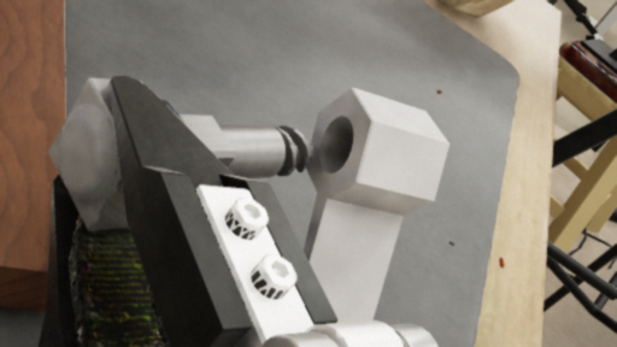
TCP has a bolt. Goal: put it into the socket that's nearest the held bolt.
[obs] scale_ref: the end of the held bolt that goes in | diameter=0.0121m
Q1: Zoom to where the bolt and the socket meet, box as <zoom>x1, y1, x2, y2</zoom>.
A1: <zoom>170, 50, 380, 260</zoom>
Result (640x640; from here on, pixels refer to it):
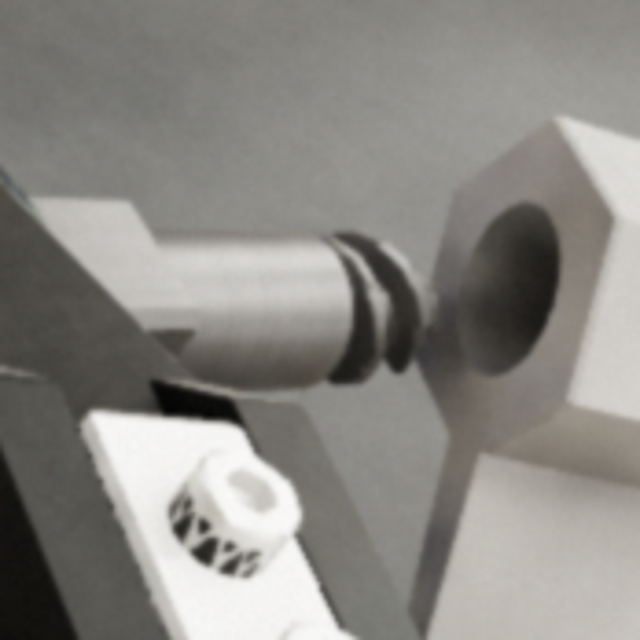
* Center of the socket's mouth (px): (507,289)
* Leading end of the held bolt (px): (428,307)
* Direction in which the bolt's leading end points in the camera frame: [0.65, -0.04, 0.76]
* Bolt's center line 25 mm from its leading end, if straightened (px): (146,233)
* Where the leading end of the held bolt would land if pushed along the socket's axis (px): (451,313)
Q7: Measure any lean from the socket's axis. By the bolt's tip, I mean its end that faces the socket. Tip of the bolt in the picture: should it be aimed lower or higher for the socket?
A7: lower
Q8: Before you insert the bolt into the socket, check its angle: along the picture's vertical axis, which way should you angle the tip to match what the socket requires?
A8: Down
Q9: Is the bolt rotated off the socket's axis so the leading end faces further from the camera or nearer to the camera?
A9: Further
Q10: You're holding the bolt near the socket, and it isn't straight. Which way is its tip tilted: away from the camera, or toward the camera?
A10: away
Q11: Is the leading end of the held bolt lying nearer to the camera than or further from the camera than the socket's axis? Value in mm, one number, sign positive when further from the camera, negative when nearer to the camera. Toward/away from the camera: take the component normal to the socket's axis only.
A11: 7.3
